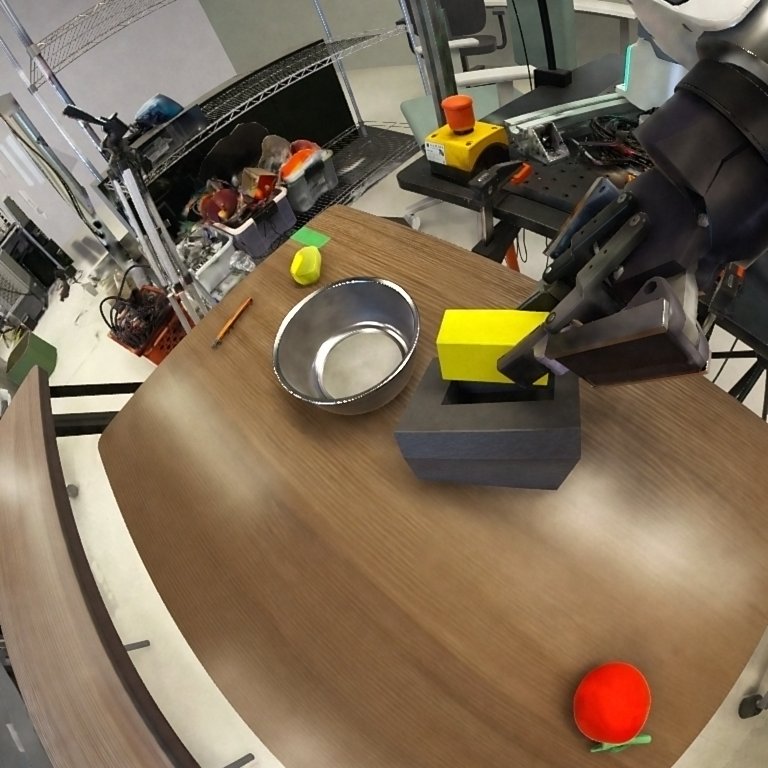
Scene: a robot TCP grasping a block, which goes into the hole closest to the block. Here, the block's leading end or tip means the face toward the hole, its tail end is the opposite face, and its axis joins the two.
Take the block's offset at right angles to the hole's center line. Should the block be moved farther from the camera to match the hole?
No
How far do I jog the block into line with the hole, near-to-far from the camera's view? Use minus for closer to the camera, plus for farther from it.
-6 mm
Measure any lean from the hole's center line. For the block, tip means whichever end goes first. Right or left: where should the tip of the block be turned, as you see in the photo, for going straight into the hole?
right
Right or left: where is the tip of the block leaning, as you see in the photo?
left
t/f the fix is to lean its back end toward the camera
false
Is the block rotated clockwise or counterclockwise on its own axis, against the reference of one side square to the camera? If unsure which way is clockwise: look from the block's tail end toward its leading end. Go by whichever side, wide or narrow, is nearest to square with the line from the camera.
Clockwise
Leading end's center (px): [496, 364]
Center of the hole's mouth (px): [499, 384]
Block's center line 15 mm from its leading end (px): [496, 345]
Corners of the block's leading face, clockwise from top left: [451, 346], [547, 350], [547, 386], [442, 380]
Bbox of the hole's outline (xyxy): [440, 364, 555, 405]
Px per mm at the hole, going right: 1.7
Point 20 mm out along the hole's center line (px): [493, 355]
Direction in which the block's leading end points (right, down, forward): [0.24, 0.68, 0.70]
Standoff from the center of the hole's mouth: 10 mm
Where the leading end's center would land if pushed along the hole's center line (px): [499, 378]
